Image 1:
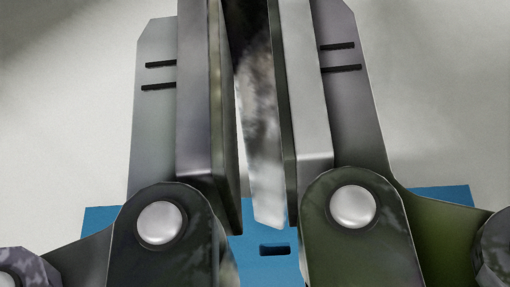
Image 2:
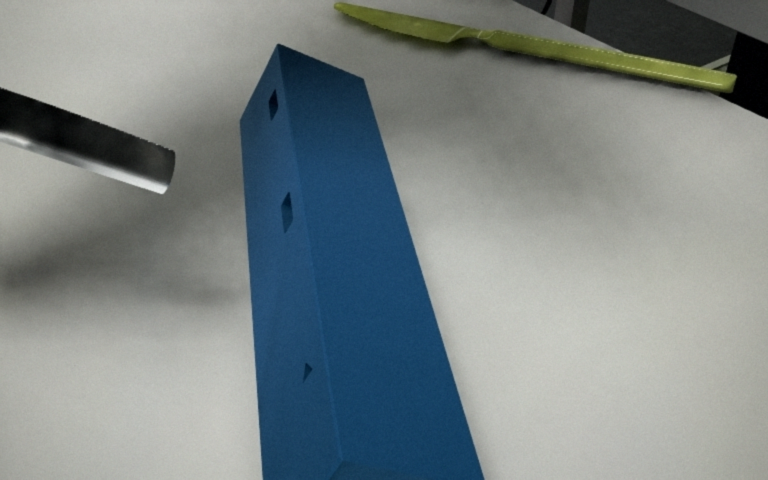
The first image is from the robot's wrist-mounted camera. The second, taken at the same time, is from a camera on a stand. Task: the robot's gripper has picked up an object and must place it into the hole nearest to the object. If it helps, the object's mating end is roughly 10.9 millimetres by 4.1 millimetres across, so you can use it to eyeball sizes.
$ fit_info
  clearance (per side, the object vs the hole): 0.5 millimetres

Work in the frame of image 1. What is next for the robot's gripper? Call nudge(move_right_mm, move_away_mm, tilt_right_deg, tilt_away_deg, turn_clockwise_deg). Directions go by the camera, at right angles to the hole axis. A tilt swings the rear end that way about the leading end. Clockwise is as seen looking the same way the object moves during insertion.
nudge(0.1, 0.4, -1, -1, -24)
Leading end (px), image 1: [270, 220]
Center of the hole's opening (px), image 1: [274, 249]
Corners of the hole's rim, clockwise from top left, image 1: [258, 243], [290, 241], [290, 254], [259, 256]
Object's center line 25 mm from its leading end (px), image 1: [266, 185]
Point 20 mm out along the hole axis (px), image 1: [271, 229]
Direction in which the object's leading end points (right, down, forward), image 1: [0.07, 0.54, 0.84]
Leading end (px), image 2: [171, 173]
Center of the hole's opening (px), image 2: [286, 212]
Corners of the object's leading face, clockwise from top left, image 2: [178, 150], [170, 188], [165, 196], [173, 158]
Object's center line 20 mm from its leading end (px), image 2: [80, 143]
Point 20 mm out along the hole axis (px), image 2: [205, 185]
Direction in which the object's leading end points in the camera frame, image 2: [0.87, 0.28, 0.39]
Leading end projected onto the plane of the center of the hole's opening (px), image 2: [287, 211]
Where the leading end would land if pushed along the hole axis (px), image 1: [274, 250]
